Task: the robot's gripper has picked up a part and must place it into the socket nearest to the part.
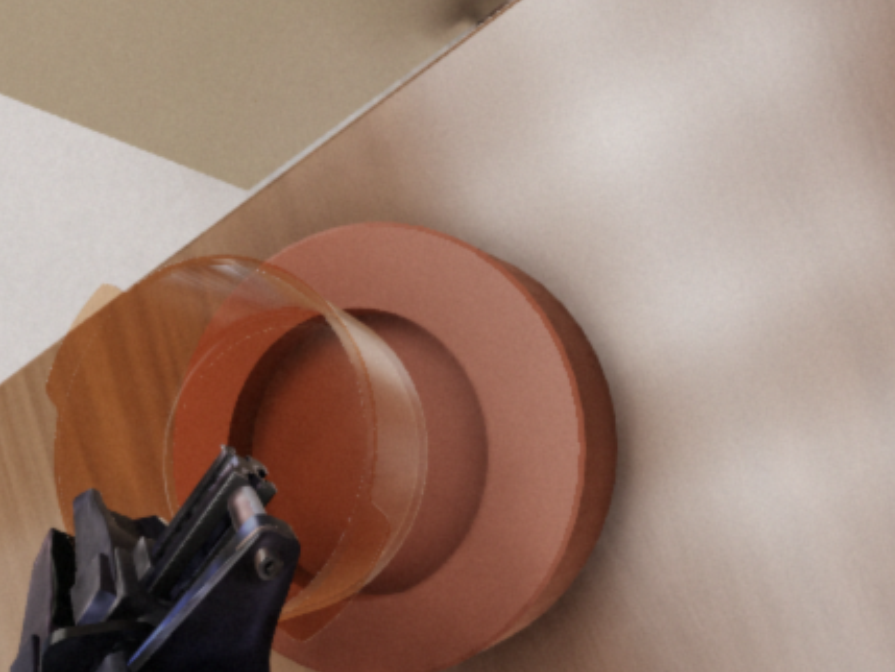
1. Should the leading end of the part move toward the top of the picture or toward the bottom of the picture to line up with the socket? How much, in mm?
Up, 0.2 mm
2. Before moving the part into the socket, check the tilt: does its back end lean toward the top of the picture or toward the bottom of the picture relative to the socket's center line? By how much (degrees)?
Up, 4 degrees
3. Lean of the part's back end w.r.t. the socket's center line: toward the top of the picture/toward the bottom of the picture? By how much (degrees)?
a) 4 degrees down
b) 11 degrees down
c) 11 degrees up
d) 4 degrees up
d
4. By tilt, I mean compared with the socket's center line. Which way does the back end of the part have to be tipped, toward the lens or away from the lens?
Away from the lens
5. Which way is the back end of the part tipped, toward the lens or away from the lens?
Toward the lens
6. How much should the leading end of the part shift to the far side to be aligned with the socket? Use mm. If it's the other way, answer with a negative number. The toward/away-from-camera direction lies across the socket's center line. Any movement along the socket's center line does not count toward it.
-0.5
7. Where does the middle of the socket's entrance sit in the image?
(343, 456)
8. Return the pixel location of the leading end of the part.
(280, 459)
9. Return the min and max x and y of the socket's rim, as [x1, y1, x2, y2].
[227, 308, 487, 601]
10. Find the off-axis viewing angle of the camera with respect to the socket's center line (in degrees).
29 degrees
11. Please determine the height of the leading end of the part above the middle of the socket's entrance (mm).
32.0 mm
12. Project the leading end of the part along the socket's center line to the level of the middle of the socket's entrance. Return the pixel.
(342, 457)
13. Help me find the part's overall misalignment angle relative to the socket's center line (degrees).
7 degrees
